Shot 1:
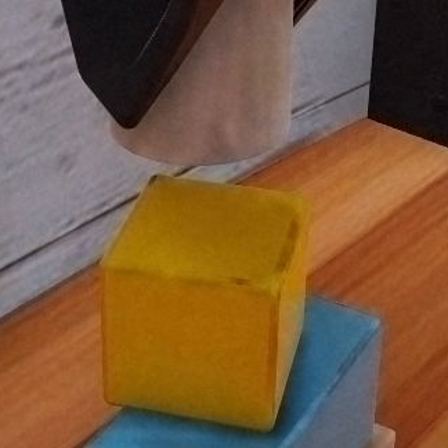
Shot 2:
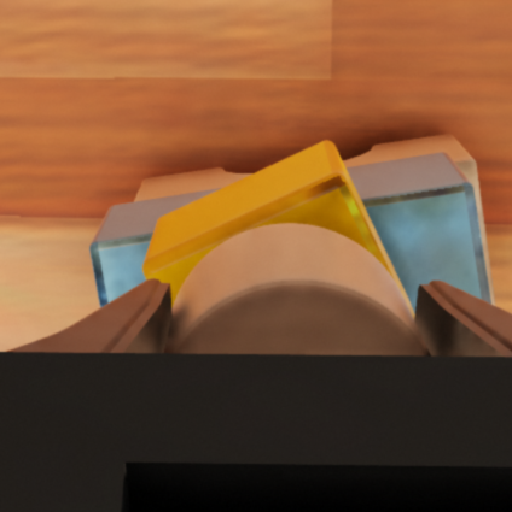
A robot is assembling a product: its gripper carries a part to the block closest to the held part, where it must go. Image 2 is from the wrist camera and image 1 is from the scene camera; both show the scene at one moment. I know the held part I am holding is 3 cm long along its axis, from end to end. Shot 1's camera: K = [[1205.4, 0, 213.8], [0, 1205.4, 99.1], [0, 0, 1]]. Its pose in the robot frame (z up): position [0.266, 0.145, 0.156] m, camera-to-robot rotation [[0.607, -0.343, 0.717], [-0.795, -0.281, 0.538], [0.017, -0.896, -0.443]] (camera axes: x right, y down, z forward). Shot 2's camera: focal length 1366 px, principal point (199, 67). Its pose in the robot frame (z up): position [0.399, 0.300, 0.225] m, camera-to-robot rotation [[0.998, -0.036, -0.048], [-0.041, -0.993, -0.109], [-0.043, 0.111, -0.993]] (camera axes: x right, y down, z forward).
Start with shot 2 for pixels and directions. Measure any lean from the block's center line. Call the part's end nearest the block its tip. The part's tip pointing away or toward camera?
away
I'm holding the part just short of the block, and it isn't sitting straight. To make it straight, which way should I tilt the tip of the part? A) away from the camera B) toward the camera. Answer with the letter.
B
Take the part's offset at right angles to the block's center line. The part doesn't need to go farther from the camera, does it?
Yes, it does.
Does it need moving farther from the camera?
Yes.
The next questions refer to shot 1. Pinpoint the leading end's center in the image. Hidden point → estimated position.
(199, 126)
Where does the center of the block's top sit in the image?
(209, 224)
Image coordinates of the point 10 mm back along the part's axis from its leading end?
(198, 68)
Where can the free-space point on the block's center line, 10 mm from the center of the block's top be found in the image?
(210, 172)
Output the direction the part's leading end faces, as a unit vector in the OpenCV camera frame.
[0.01, 0.91, 0.42]
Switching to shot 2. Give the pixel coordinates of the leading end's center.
(289, 341)
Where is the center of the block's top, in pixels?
(287, 317)
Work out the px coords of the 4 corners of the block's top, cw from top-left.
(137, 267), (342, 171), (437, 367), (233, 459)
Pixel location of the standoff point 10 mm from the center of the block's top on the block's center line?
(288, 340)
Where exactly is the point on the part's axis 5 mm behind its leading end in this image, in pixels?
(290, 353)
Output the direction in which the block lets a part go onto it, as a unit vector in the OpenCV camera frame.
[0.04, -0.11, 0.99]
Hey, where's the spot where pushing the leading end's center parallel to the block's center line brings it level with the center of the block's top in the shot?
(286, 300)
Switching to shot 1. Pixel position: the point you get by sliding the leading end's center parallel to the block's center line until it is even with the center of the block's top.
(198, 220)
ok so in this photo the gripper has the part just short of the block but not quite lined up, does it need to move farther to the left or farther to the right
farther to the right
